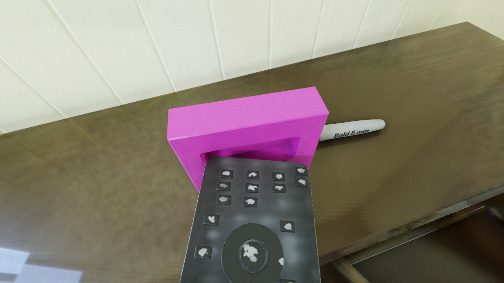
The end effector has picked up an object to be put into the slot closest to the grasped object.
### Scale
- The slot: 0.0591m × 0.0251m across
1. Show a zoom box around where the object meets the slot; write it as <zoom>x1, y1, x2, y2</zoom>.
<zoom>120, 43, 360, 283</zoom>
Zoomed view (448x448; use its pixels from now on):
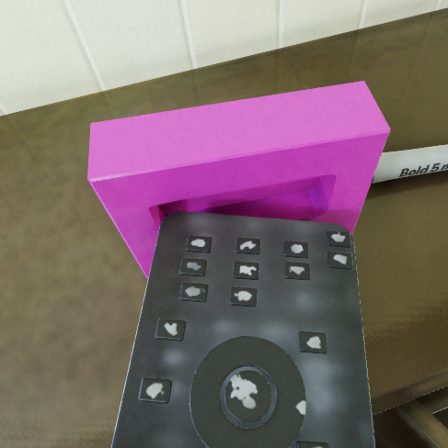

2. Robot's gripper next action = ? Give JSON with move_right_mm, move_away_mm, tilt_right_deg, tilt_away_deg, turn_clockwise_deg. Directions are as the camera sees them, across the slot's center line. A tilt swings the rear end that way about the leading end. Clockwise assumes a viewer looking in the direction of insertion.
{"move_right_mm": -1.7, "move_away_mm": -3.2, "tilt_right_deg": 14, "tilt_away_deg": 2, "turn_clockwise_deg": -5}

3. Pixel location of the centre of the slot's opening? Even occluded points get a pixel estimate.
[245, 210]

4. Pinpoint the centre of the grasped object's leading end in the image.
[255, 233]

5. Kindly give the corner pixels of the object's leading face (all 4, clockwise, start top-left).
[169, 208], [346, 222], [330, 255], [176, 242]

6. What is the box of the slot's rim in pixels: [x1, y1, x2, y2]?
[147, 172, 337, 244]

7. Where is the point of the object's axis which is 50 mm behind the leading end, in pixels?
[245, 405]

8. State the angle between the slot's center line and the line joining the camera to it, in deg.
58°

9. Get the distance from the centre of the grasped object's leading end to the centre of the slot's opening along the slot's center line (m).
0.0073 m

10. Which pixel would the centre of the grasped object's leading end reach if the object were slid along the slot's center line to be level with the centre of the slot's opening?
[251, 214]

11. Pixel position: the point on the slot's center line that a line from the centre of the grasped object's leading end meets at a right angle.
[249, 229]
